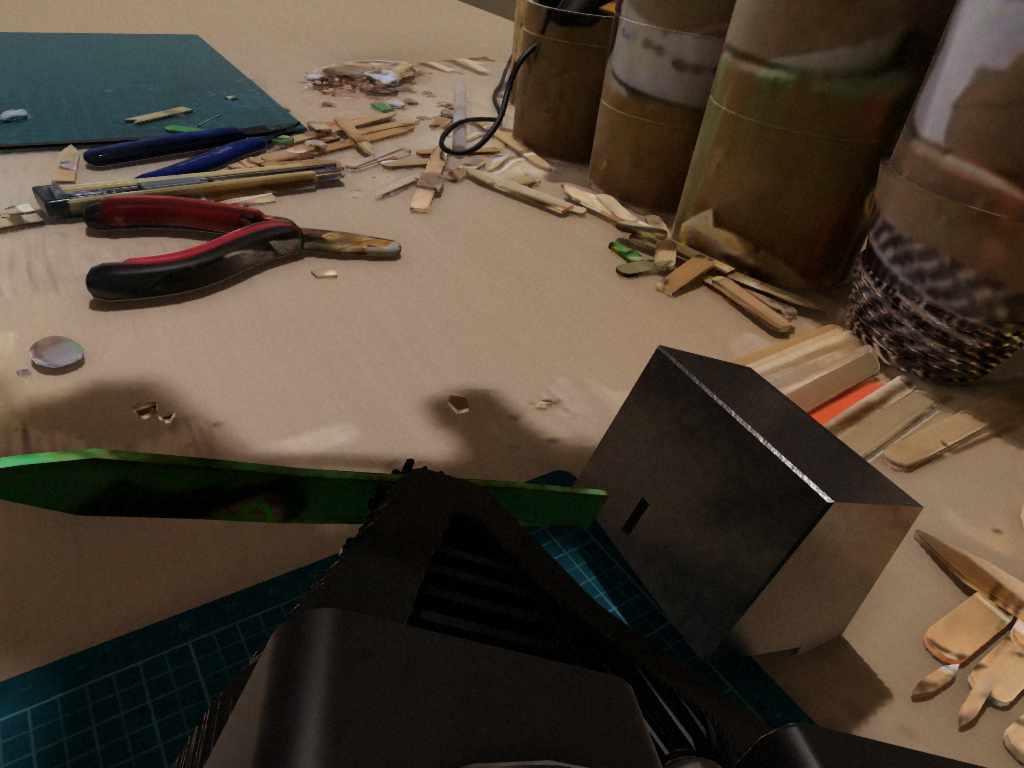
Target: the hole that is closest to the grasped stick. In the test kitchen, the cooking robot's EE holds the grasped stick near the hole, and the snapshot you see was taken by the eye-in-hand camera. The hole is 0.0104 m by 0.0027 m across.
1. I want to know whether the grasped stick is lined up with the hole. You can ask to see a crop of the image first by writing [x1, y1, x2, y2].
[430, 370, 730, 670]
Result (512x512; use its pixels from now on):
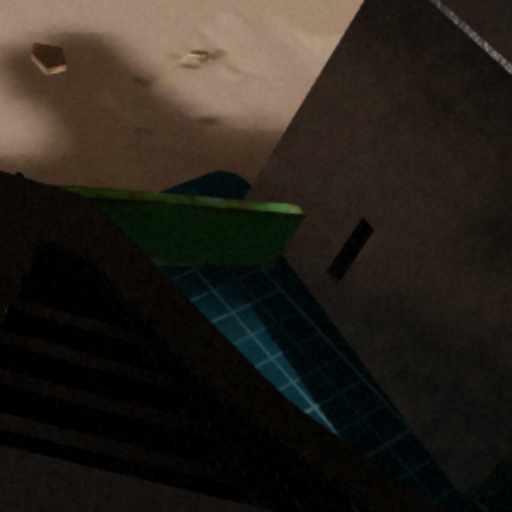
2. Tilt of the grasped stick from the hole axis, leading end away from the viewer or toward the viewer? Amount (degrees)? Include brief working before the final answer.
If it were straight, the grasped stick would be seen about 46° from end-on
It's seen about 41° from end-on
Its tail end leans 46 - 41 = 5° toward the viewer, so its leading end points away from the viewer
So: Away, 5°
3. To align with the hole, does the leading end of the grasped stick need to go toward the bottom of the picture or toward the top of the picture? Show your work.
Leading end at (286, 237), hole at (349, 251)
Gap along the axis ≈ 16.5 mm
Pushed straight in, it lands at (373, 240)
Its miss has a component of 11.4 px toward the top of the picture
Scale that way ≈ 7.38 px/mm
Offset = 11.4 / 7.38 = 1.5 mm
So: Down
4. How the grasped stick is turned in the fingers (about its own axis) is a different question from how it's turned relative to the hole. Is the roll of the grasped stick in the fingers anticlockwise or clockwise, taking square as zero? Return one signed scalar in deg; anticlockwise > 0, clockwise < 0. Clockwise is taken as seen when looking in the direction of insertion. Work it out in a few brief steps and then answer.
Across its leading end, its midline runs from (268, 264) to (305, 209)
Square in the fingers, that would run from (267, 264) to (305, 209)
So it's rolled about 0°
So: 0
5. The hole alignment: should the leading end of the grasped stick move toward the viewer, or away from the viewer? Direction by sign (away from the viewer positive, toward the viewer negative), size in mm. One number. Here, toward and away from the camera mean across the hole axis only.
+4.3
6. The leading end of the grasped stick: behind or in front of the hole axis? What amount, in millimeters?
In front, 4.3 mm
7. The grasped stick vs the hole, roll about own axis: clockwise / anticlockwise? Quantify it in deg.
Anticlockwise, 1°
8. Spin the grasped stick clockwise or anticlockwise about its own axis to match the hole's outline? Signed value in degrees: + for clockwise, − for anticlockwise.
+1
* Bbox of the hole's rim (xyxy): [326, 216, 374, 285]
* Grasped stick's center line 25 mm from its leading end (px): (142, 229)
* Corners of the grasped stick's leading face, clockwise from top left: (301, 204), (309, 214), (272, 269), (264, 259)
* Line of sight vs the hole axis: 43°
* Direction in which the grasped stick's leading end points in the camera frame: [0.74, 0.15, 0.65]
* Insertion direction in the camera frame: [0.79, 0.13, 0.59]
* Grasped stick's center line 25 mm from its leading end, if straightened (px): (130, 232)
